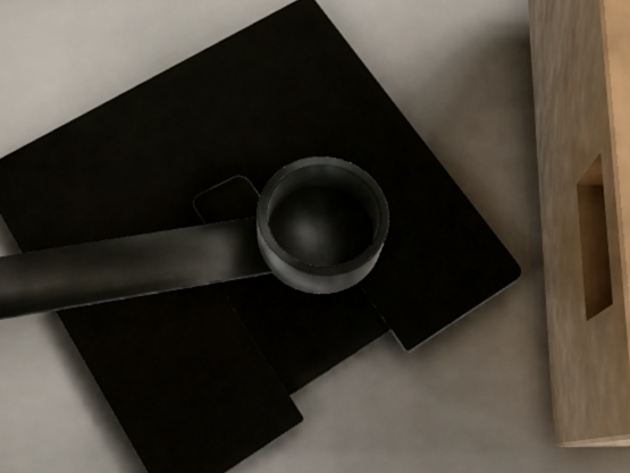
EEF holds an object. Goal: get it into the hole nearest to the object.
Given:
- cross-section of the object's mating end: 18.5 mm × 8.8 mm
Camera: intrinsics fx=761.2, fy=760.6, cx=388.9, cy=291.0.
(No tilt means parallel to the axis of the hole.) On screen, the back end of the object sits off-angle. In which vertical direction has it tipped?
Down
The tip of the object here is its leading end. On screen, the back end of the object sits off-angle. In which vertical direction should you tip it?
Up
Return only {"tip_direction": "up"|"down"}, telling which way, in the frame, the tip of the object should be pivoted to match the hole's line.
{"tip_direction": "down"}
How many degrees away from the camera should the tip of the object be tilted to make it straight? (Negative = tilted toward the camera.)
-12°
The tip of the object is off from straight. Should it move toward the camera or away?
toward
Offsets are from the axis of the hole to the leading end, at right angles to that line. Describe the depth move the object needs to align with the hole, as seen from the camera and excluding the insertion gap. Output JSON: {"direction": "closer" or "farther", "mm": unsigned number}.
{"direction": "closer", "mm": 0.9}
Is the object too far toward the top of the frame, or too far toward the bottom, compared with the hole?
Too far toward the top
